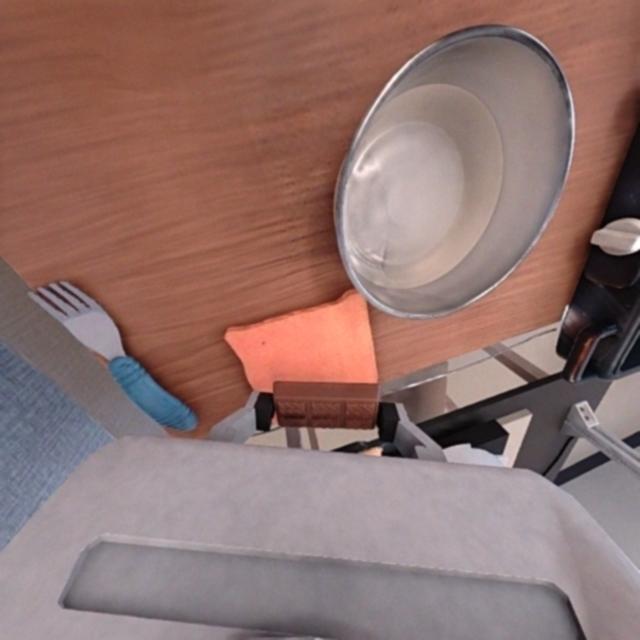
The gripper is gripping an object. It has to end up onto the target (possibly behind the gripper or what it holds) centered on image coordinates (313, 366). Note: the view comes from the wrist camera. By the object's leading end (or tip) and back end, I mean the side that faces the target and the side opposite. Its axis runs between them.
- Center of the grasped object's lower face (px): (326, 400)
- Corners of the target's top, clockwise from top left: (221, 334), (365, 288), (379, 389), (272, 427)
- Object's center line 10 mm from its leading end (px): (325, 413)
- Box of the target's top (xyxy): [221, 288, 379, 427]
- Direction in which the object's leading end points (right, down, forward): [0.06, -0.50, 0.86]
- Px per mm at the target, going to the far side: 0.9
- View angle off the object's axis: 49 degrees
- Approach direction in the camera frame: [-0.22, -0.48, 0.85]
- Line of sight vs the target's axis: 41 degrees
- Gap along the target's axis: 39 mm
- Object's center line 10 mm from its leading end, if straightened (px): (330, 412)
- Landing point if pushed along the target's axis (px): (314, 363)

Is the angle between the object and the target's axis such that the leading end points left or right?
Right

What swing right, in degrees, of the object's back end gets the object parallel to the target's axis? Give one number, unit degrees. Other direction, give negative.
16

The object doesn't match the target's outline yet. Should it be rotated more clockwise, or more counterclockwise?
It should be rotated more counterclockwise.

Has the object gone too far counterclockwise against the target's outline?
No

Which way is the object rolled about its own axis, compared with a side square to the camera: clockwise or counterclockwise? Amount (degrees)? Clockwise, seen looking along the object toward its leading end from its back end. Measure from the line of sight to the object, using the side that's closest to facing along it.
3 degrees counterclockwise

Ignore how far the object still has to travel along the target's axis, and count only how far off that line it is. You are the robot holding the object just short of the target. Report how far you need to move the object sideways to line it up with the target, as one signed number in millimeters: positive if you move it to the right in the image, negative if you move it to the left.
-1 mm
